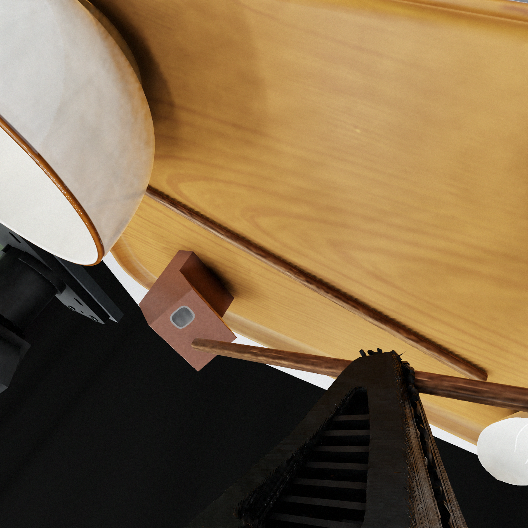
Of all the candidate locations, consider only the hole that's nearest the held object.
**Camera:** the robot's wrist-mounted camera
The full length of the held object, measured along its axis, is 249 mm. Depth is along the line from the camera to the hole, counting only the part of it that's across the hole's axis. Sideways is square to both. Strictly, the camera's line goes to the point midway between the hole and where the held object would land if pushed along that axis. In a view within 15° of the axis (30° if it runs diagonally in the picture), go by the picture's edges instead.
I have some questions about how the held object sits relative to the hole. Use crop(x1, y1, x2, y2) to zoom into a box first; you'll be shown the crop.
crop(160, 290, 270, 400)
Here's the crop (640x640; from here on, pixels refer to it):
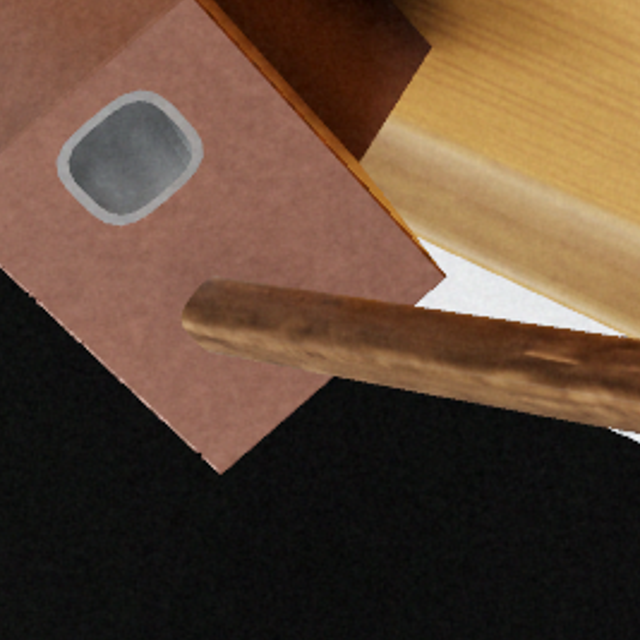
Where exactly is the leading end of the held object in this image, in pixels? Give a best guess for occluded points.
(210, 313)
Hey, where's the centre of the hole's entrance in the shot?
(130, 158)
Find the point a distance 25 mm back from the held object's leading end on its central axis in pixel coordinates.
(352, 337)
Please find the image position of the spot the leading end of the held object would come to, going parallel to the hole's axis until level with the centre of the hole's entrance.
(111, 153)
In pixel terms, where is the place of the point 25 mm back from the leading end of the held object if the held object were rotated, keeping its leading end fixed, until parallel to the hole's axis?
(305, 468)
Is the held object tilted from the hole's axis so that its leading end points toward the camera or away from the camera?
away
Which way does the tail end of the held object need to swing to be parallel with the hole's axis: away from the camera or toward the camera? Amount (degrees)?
away, 17 deg
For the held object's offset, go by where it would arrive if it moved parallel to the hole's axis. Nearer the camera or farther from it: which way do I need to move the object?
Farther from it.
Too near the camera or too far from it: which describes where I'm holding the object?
Too near the camera.
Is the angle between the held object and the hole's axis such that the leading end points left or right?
left
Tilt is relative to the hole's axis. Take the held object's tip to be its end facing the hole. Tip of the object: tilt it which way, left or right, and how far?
21° to the right
